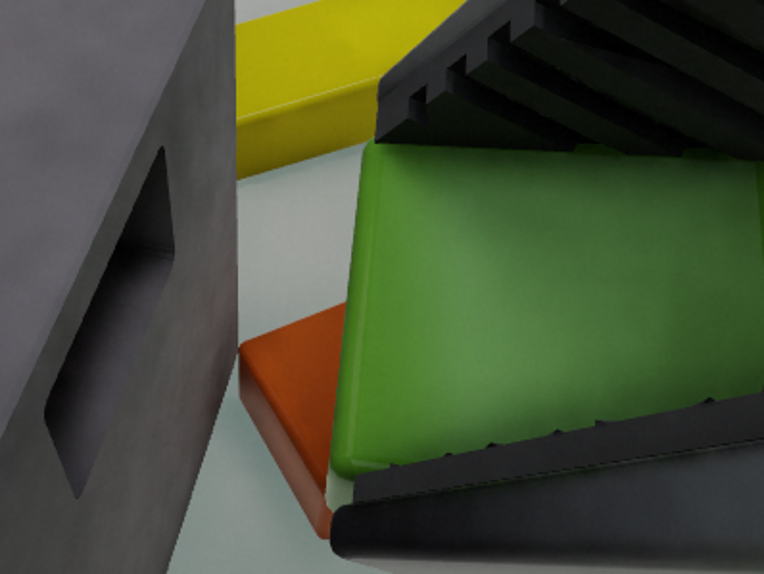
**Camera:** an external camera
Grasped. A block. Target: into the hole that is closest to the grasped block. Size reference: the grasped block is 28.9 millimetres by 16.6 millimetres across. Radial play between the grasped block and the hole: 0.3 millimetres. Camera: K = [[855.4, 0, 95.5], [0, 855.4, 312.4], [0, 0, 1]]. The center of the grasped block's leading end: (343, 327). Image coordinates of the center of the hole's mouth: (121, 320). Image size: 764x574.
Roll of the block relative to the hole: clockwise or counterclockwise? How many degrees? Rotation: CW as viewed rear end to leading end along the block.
Counterclockwise, 13 deg
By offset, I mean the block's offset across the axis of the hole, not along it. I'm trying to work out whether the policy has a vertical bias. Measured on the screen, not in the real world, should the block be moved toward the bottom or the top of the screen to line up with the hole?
Bottom
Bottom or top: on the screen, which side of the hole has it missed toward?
top
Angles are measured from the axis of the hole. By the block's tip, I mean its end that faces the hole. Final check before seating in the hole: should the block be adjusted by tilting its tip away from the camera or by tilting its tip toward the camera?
It should be adjusted by tilting its tip 2° away from the camera.
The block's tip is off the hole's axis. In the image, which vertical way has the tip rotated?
Down
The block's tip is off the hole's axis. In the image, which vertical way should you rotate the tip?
Up
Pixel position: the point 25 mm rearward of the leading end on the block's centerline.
(682, 362)
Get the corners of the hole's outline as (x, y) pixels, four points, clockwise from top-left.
(163, 138), (175, 257), (77, 505), (41, 412)
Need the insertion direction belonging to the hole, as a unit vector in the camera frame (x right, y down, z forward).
[-0.93, -0.21, 0.31]
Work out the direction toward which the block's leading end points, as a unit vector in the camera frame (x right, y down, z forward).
[-0.96, -0.10, 0.28]
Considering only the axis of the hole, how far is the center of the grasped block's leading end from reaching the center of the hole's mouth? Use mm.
19.1 mm
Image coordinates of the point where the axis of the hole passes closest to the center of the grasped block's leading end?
(333, 368)
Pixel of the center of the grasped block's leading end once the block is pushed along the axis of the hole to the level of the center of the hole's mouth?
(131, 283)
